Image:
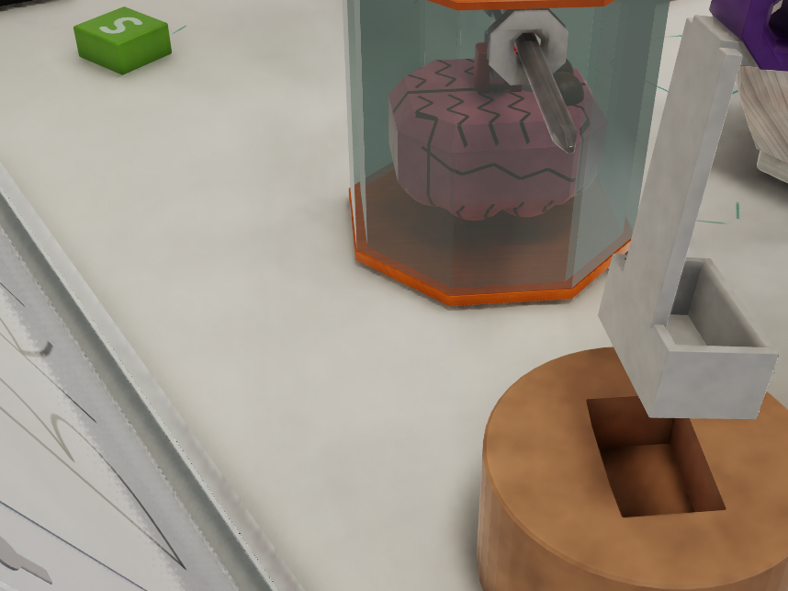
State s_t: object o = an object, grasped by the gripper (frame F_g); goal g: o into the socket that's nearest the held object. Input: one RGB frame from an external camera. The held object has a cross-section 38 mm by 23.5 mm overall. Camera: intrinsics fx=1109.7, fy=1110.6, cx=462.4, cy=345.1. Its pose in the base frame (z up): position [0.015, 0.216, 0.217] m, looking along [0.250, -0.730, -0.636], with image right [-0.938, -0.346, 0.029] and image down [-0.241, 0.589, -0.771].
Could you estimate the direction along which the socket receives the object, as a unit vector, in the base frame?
[0.00, 0.00, -1.00]
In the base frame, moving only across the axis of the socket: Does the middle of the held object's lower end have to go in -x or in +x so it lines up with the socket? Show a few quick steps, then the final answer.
Move right ≈ -0.9 mm, along [-1.00, -0.09, 0.00]
Move away from the camera ≈ 6.6 mm, along [0.09, -1.00, 0.00]
x: -0.9 × -1.0 + 6.6 × 0.09 = 1.5 mm
Answer: +x
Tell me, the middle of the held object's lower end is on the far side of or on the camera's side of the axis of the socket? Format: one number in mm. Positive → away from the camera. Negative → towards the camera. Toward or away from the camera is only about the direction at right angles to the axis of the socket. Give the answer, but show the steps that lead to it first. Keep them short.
Lower end at [672, 365], socket at [651, 451]
Gap along the axis ≈ 32.4 mm
Pushed straight in, it lands at [651, 472]
Its miss has a component of 20.0 px towards the camera
Scale that way ≈ 3.01 px/mm
Offset = 20.0 / 3.01 = 6.6 mm
Answer: -6.6
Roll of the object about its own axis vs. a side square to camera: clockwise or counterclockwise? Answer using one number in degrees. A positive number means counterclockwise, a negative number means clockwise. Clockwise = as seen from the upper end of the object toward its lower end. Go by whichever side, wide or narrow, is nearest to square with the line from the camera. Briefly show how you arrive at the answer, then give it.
Across its lower end, its midline runs from [621, 363] to [722, 366]
Square to the camera, that would run from [619, 350] to [726, 380]
So it's rolled about 27° counterclockwise
Answer: 27
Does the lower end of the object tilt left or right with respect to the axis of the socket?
Left
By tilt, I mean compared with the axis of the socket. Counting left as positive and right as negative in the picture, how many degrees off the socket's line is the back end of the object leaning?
-4°
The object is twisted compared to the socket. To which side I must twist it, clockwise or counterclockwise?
Clockwise
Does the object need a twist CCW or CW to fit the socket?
It needs a 2° twist CW.
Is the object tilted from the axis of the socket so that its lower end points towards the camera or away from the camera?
Towards
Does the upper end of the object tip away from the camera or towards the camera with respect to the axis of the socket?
Away
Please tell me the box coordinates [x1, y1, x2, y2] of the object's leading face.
[597, 316, 756, 420]
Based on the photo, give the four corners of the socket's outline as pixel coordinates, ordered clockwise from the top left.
[583, 399], [679, 393], [726, 509], [619, 517]
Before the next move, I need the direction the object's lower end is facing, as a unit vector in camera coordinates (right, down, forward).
[-0.14, 0.84, 0.53]
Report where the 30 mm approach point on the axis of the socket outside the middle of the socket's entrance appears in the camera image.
[670, 353]
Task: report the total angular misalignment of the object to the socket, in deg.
10
